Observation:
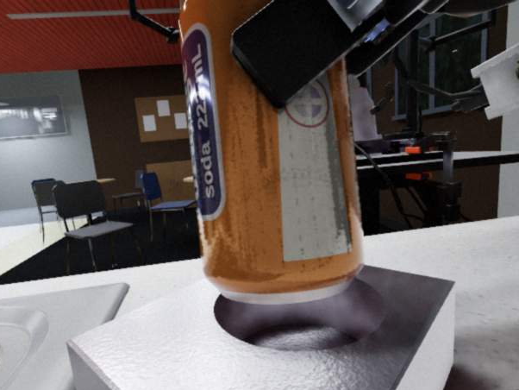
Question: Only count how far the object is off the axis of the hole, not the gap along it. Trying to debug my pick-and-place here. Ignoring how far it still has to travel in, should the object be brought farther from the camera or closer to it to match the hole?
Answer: Farther
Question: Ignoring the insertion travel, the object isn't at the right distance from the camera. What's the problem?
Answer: It's too close to the camera.
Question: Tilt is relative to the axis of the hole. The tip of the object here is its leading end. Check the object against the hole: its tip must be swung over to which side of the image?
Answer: Left
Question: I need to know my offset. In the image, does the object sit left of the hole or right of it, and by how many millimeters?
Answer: Left of it, 3.9 mm
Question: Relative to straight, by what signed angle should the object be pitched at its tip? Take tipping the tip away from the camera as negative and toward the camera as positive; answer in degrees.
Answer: -10°
